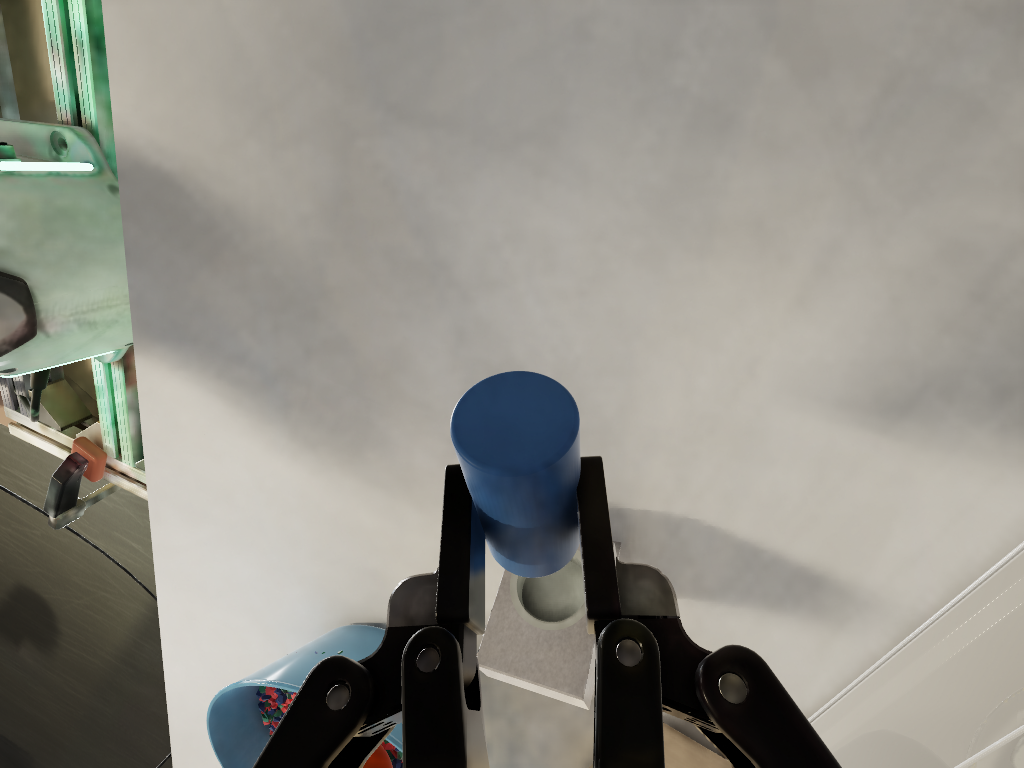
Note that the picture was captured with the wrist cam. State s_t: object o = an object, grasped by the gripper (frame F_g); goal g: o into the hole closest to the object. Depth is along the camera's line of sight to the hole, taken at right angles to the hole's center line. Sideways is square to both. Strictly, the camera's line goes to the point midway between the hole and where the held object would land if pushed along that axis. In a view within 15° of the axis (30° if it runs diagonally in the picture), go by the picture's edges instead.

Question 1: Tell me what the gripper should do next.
Swing the object's tail end 6° left and 2° farther from the camera, pivoting on its leading end. Shift the object 2 mm left and 8 mm farther from the camera. Then guide it straight in.

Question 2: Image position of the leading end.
[533, 531]

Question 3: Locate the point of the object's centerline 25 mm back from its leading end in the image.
[526, 490]

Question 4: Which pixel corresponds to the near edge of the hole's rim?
[567, 618]

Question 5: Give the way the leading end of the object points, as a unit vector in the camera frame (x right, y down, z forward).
[0.11, 0.65, 0.75]

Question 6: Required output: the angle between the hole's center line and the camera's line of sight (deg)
21

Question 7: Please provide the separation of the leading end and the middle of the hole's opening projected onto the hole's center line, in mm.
64

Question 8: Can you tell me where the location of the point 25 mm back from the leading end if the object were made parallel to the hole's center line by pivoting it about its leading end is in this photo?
[515, 491]

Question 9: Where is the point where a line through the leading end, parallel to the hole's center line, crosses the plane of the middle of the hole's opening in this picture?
[563, 600]
